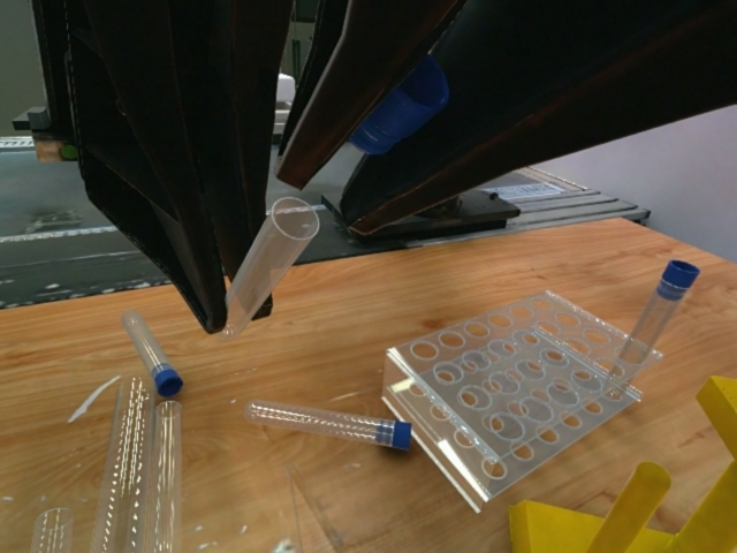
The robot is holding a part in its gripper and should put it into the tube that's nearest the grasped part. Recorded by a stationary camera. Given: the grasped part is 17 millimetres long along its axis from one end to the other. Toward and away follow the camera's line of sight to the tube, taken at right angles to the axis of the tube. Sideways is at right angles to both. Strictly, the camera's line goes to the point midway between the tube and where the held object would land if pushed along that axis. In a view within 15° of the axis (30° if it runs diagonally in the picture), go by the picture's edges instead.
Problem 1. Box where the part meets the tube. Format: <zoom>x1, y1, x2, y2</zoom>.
<zoom>160, 0, 450, 290</zoom>
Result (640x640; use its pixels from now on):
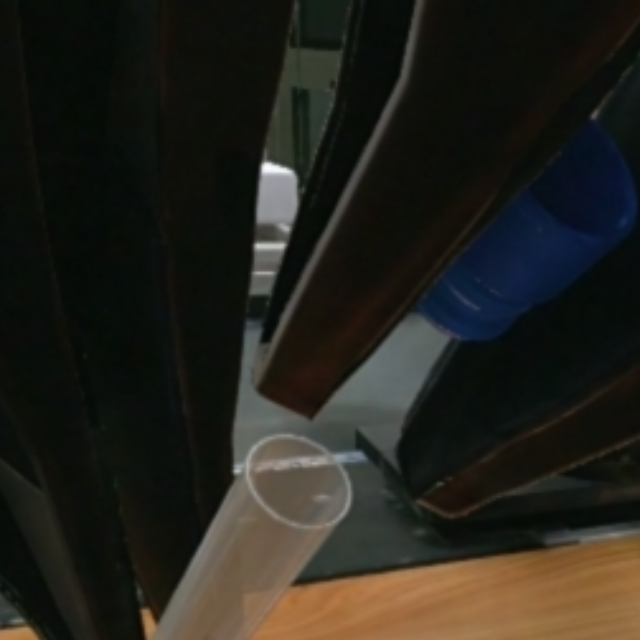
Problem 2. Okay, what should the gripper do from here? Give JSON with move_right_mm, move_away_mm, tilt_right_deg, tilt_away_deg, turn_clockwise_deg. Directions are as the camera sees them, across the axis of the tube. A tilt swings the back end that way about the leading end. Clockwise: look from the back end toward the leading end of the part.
{"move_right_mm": -2.1, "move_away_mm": -3.0, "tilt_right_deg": -7, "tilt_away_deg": 9, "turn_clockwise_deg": 0}
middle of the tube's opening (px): x=300, y=480
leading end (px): x=451, y=292
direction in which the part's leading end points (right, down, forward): [-0.53, 0.26, 0.81]
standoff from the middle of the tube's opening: 28.8 mm
